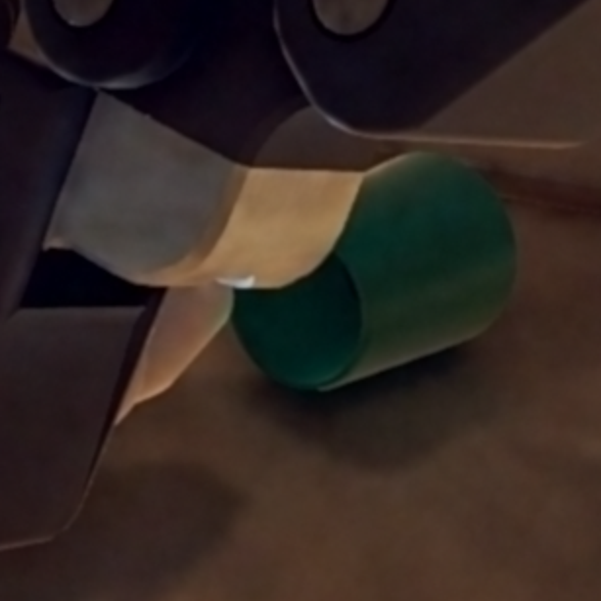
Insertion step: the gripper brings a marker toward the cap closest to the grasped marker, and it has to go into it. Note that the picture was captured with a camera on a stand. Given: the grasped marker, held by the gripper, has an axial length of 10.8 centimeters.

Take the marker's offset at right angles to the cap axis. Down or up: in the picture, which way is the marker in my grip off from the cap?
up
